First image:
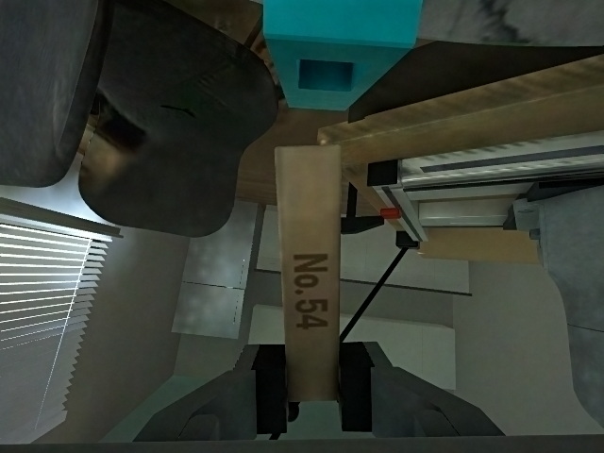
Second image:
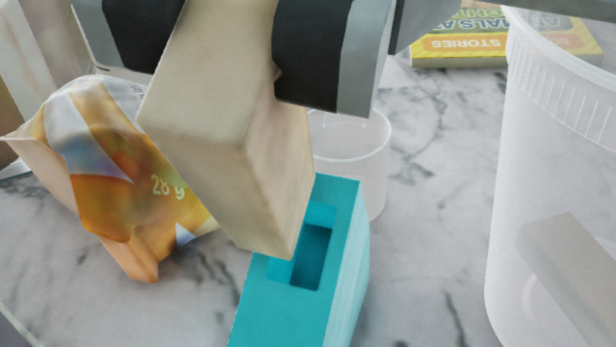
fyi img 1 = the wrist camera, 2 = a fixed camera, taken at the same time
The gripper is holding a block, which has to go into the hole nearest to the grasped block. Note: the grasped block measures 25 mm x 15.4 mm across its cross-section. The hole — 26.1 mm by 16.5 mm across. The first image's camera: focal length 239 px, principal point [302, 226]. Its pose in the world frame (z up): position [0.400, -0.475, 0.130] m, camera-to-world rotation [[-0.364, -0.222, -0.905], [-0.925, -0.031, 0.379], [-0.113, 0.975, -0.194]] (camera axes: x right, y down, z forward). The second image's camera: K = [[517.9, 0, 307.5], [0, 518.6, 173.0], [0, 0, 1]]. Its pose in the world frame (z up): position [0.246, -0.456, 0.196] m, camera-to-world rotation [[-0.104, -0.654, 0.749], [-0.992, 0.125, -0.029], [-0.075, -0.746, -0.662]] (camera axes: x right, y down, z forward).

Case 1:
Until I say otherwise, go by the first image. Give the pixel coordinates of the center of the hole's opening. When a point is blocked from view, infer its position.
[328, 78]
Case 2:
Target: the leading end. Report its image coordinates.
[306, 148]
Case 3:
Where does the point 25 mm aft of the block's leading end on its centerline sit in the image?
[308, 236]
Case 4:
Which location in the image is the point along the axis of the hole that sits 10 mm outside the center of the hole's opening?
[325, 119]
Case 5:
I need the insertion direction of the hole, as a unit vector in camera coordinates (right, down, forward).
[0.06, -0.95, -0.31]
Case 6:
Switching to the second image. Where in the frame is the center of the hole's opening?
[301, 242]
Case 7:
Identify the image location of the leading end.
[277, 210]
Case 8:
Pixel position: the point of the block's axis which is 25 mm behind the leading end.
[264, 178]
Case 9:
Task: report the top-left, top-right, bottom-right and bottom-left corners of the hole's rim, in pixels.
[286, 195], [337, 206], [317, 291], [263, 278]
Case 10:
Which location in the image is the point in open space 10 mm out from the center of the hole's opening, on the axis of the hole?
[295, 234]
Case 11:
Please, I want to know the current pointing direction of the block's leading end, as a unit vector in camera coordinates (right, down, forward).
[0.06, 0.36, 0.93]
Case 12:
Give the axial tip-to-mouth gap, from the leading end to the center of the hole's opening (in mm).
18
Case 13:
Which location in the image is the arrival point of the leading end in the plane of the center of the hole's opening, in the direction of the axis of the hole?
[289, 226]
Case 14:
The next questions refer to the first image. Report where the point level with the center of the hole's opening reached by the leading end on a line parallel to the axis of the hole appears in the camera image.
[311, 73]
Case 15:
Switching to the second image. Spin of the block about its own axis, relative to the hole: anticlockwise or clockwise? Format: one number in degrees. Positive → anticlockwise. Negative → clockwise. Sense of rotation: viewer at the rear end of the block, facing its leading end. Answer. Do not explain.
-1
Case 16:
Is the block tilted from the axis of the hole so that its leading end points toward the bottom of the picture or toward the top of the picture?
down
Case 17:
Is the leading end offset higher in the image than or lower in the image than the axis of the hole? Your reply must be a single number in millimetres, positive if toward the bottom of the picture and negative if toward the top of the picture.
-5
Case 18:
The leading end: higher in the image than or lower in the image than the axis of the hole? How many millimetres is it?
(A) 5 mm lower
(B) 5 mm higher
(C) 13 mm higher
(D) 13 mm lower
B
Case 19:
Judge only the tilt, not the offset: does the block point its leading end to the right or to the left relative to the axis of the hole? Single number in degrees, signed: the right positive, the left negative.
-6
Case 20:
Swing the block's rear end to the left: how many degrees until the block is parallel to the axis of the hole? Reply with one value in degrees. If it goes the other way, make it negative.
6
